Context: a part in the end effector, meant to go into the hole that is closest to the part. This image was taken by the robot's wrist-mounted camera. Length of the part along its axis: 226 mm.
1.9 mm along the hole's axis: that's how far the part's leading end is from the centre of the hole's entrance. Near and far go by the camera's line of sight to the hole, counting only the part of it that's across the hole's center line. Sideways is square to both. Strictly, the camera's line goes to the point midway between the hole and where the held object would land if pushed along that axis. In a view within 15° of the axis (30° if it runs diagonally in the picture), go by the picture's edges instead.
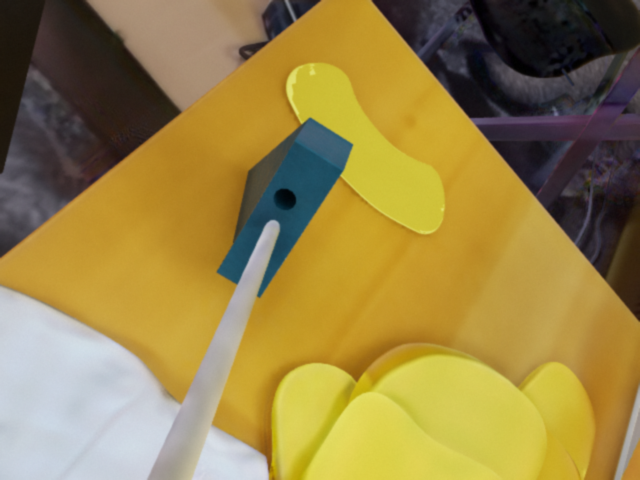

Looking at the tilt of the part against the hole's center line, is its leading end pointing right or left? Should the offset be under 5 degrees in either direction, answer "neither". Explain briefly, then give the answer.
Leading end at (274, 224)
50 mm back along its center line: (240, 306)
If it were straight, that would be at (230, 304)
The difference has a component of 9.6 px right
At about 3.95 px/mm, that's 9.6 / 3.95 = 2.4 mm
Its tail end leans asin(2.4 / 50) = 3° that way, so its leading end points left
Answer: neither
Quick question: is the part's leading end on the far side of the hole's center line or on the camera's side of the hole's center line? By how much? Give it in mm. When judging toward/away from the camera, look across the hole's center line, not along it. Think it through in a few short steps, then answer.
Leading end at (274, 224), hole at (284, 199)
Gap along the axis ≈ 1.9 mm
Pushed straight in, it lands at (275, 222)
Its miss has a component of 24.4 px away from the camera
Scale that way ≈ 2.75 px/mm
Offset = 24.4 / 2.75 = 8.9 mm
Answer: Far side, 8.9 mm
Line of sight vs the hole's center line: 25 degrees
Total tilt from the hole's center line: 3 degrees
